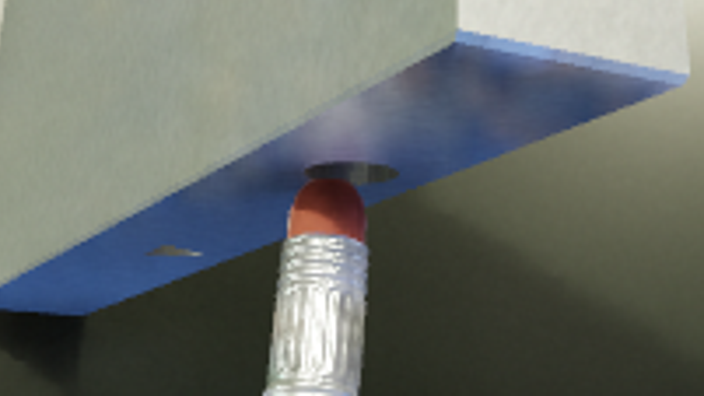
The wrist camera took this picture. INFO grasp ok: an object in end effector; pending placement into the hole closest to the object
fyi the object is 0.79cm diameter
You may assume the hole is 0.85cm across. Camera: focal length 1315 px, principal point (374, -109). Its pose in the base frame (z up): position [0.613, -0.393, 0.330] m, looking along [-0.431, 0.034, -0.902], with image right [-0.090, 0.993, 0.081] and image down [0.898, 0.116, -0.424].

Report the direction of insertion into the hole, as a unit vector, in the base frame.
[-1.00, -0.07, 0.00]
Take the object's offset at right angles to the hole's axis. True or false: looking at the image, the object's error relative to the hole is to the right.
False
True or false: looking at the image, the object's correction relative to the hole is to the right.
True
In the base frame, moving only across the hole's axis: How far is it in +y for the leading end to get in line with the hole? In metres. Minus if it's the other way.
0.0017
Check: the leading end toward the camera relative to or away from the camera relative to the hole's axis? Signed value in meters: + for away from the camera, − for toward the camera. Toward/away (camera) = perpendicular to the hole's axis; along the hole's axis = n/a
0.0006
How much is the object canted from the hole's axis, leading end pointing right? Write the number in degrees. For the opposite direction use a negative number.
3
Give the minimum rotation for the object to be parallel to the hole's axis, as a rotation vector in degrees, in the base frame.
[-1, 11, 4]
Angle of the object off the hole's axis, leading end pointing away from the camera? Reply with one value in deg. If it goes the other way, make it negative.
11
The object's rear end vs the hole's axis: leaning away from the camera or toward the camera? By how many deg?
11 deg toward
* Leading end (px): (331, 182)
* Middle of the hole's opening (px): (351, 173)
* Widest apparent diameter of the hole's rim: 95 px
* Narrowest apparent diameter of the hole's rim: 22 px
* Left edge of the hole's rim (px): (303, 172)
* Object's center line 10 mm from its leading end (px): (321, 293)
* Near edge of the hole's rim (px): (352, 161)
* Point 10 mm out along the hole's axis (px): (348, 290)
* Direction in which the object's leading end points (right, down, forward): [0.06, -0.80, 0.60]
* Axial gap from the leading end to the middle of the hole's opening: 0.0007 m
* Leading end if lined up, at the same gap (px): (351, 181)
